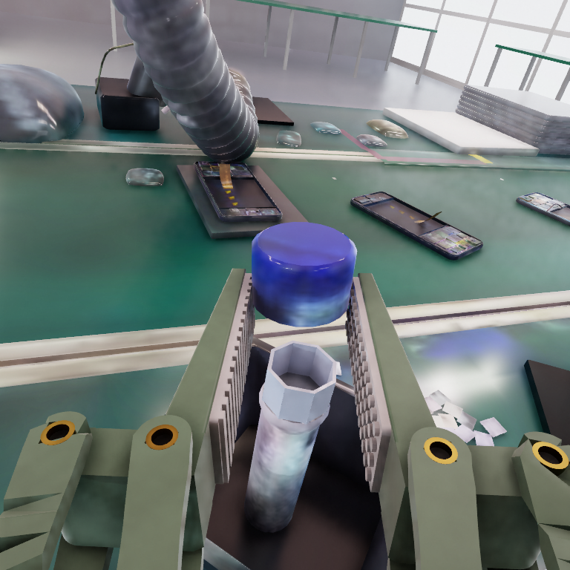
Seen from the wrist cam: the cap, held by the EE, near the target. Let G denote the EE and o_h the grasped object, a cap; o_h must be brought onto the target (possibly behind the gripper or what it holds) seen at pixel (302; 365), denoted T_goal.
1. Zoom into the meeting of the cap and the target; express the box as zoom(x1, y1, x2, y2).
zoom(210, 200, 440, 430)
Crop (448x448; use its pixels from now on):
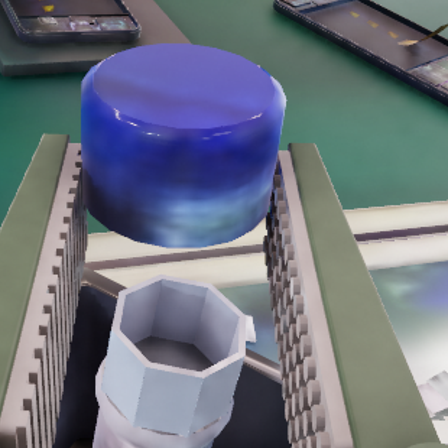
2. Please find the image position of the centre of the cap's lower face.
(175,189)
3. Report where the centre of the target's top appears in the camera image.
(180,322)
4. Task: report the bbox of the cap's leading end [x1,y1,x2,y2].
[80, 139, 270, 248]
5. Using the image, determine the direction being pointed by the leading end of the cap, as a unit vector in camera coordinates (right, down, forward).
[-0.05, 0.84, 0.55]
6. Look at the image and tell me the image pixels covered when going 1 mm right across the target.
4.9
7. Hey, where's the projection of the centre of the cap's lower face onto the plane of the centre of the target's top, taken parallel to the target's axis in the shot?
(147,319)
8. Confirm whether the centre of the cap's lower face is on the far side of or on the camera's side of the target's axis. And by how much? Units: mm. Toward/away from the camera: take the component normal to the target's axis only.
Camera's side, 1.3 mm
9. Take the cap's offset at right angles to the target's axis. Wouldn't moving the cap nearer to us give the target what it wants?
No
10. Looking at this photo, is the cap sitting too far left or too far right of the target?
It's sitting too far left.
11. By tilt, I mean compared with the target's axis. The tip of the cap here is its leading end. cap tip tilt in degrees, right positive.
6
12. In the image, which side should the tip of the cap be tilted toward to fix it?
Left
